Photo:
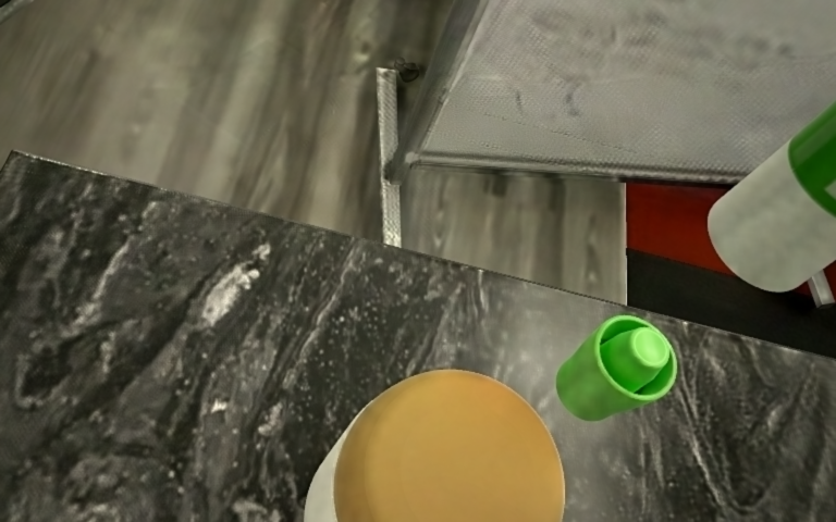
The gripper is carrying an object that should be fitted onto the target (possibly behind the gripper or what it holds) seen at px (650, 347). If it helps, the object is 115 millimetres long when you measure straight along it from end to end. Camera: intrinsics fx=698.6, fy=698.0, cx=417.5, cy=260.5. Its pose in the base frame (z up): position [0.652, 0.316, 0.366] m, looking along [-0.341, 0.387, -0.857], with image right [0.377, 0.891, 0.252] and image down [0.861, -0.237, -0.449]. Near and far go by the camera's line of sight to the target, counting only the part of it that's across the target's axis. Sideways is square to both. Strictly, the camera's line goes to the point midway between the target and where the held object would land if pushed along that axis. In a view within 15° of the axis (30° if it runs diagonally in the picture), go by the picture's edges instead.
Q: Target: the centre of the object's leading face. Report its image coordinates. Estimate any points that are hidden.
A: [754, 244]
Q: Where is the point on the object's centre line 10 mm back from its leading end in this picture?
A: [799, 210]
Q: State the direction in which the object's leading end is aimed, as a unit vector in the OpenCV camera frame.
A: [-0.28, 0.50, 0.82]
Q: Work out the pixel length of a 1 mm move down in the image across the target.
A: 5.2
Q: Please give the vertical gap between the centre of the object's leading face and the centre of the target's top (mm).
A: 32.6
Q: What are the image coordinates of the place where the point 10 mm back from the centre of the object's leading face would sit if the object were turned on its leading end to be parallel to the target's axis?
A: [798, 213]
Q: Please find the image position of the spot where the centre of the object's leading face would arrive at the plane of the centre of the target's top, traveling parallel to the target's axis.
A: [648, 319]
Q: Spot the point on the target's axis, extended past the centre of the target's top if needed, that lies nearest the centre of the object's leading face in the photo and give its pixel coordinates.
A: [760, 276]
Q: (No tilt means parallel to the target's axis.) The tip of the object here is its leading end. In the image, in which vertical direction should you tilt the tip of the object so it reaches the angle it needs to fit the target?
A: Up
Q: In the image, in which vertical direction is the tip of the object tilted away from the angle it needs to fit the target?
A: Down
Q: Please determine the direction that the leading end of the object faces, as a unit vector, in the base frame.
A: [0.05, -0.05, -1.00]
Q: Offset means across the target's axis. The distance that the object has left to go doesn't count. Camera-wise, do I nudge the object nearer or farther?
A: nearer
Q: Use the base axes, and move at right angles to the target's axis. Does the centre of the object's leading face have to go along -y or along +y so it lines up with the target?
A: -y
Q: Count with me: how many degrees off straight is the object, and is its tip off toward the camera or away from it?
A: 3.5 degrees, toward the camera.
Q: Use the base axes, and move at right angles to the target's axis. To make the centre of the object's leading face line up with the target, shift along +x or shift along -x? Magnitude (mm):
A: 5.3 mm +x
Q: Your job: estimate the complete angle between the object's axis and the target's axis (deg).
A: 4.1
